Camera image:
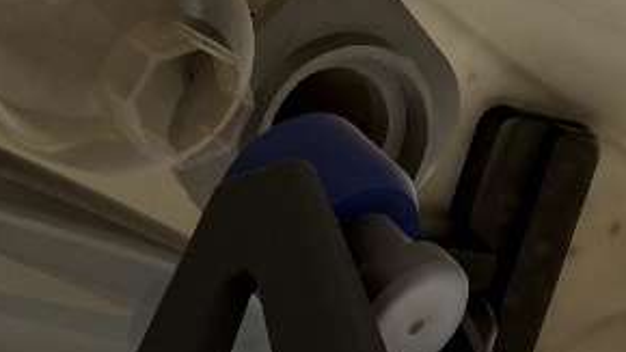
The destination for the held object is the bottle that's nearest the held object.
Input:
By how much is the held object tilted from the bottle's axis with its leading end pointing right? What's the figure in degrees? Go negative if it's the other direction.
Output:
-7
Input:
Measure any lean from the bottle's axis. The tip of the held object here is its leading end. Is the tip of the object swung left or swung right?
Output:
It's swung left.
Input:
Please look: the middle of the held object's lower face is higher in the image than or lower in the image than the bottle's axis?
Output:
lower
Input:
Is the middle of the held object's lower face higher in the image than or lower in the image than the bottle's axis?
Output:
lower
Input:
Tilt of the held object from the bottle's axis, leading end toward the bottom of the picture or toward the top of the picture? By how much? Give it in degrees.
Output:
up, 14°
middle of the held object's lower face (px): (291, 191)
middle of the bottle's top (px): (192, 105)
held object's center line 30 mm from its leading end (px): (415, 327)
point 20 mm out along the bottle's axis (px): (240, 146)
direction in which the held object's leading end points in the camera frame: [-0.54, -0.44, 0.72]
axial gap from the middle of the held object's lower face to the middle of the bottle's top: 17 mm
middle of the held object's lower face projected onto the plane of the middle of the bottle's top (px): (247, 152)
